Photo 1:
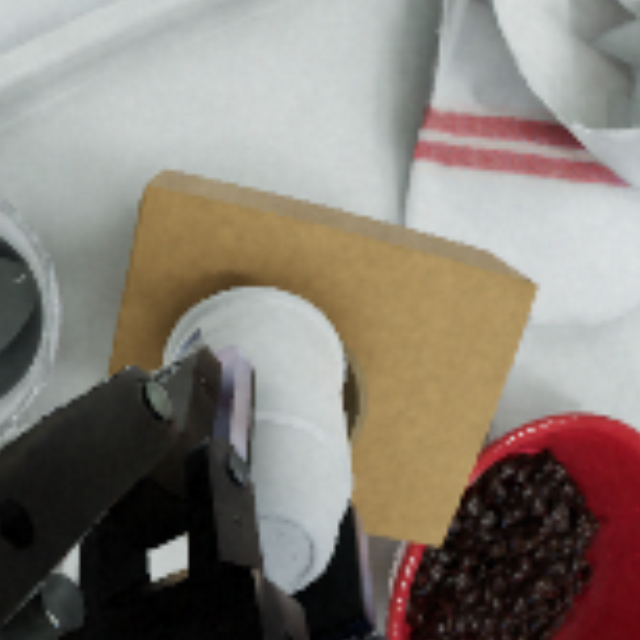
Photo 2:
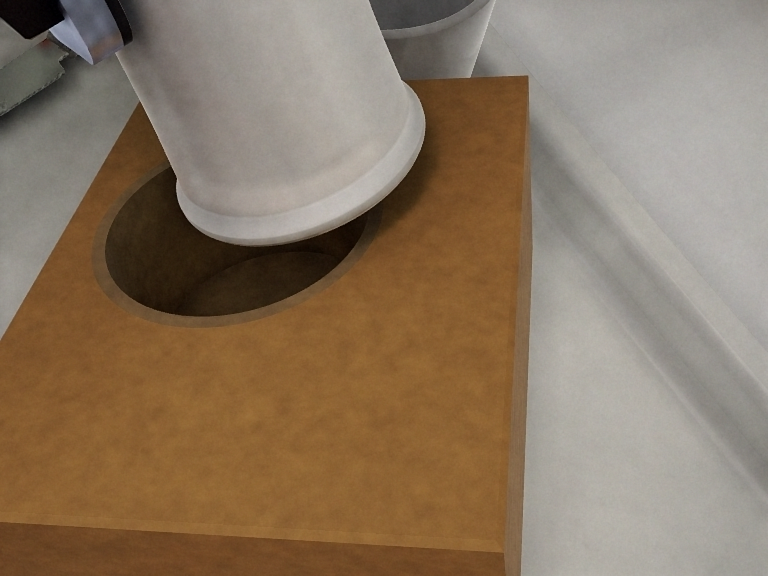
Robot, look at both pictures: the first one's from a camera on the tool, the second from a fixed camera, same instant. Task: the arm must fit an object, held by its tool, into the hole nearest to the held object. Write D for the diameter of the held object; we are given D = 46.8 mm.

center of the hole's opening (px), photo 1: (270, 405)
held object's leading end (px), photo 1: (253, 368)
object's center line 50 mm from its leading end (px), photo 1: (259, 484)
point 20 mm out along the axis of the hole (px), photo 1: (272, 435)
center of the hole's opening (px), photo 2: (237, 218)
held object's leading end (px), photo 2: (301, 156)
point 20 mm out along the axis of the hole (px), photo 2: (207, 128)
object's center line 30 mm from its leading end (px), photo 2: (237, 10)
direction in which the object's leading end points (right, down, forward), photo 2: [0.28, 0.67, 0.69]
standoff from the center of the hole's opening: 8.1 mm
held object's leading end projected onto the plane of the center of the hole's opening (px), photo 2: (310, 191)
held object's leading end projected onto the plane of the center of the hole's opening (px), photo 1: (253, 358)

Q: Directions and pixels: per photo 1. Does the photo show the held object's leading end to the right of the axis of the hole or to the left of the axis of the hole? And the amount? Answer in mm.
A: left, 3.8 mm

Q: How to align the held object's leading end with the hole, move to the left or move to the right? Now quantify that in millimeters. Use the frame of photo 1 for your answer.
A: right, 3.8 mm

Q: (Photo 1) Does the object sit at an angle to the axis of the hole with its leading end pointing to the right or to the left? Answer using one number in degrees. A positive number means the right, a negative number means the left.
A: 0

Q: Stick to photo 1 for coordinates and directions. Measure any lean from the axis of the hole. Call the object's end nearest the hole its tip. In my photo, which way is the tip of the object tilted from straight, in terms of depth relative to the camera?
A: Toward the camera

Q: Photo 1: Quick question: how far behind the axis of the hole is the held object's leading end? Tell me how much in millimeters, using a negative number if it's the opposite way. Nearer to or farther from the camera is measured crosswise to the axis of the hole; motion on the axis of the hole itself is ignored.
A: -14.1

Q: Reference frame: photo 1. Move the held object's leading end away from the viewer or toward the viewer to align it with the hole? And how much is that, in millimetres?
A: away, 14.1 mm

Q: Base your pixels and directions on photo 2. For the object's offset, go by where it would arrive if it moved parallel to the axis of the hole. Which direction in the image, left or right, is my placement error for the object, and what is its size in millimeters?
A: Right, 14.4 mm

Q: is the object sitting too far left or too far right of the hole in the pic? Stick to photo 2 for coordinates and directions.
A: too far right
